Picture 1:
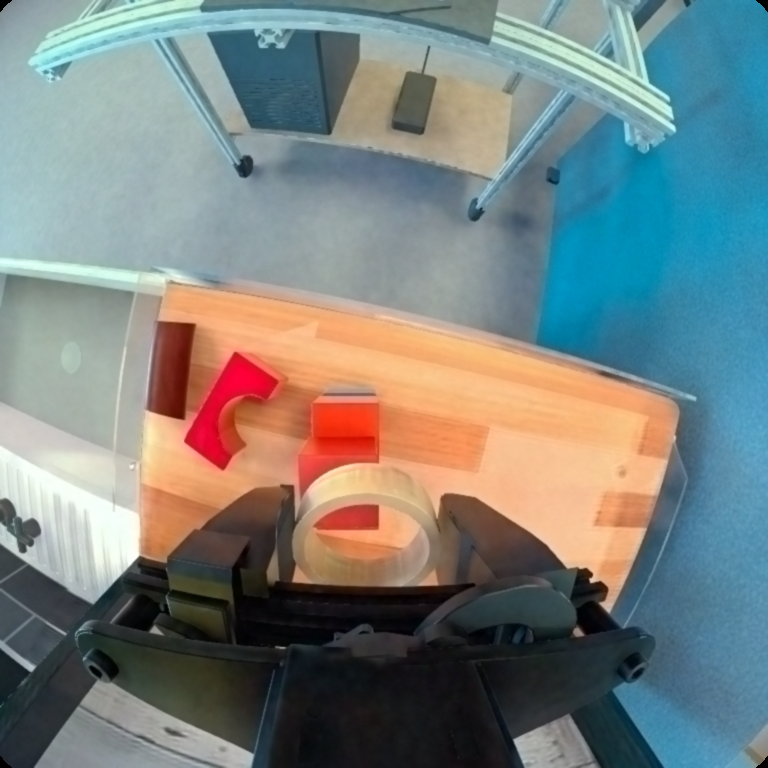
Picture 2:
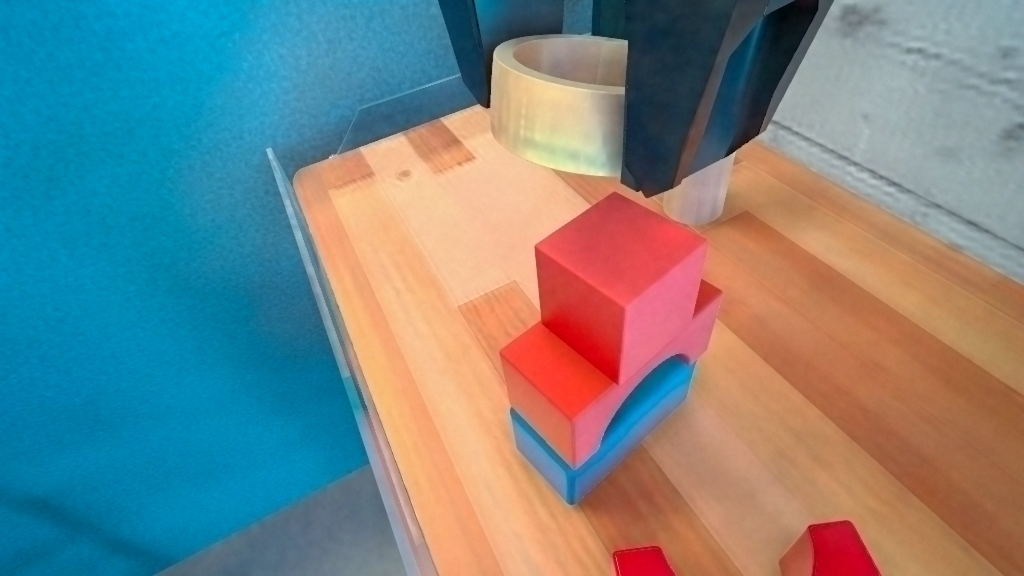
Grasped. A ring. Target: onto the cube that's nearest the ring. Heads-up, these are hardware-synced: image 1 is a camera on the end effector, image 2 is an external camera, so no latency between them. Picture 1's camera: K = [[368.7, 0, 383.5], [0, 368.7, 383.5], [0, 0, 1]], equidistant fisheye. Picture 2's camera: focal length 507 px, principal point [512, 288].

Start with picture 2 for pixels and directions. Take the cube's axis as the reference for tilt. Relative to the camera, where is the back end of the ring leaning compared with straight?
Away from the camera
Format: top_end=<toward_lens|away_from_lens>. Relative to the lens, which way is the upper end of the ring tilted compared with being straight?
top_end=away_from_lens
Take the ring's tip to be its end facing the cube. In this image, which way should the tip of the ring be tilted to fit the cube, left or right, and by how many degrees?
Right, 10 degrees
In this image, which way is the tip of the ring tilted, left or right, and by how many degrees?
Left, 10 degrees
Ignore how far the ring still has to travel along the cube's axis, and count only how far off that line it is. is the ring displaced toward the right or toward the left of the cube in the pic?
toward the left
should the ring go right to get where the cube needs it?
yes
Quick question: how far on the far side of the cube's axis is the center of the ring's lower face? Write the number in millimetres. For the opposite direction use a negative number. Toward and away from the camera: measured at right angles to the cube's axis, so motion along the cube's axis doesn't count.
6
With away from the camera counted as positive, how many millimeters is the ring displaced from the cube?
6 mm
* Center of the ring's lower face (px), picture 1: [366, 520]
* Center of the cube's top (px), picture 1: [338, 493]
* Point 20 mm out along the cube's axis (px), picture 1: [334, 515]
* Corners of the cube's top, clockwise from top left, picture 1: [296, 454], [378, 454], [379, 528], [301, 528]
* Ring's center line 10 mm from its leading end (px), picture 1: [366, 542]
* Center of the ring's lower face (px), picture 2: [586, 133]
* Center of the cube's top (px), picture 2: [619, 241]
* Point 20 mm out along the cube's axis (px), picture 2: [622, 169]
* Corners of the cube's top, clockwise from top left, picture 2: [531, 244], [614, 188], [712, 238], [625, 308]
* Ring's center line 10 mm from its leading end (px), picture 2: [594, 84]
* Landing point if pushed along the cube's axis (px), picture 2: [588, 223]
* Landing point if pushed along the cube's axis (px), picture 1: [365, 492]
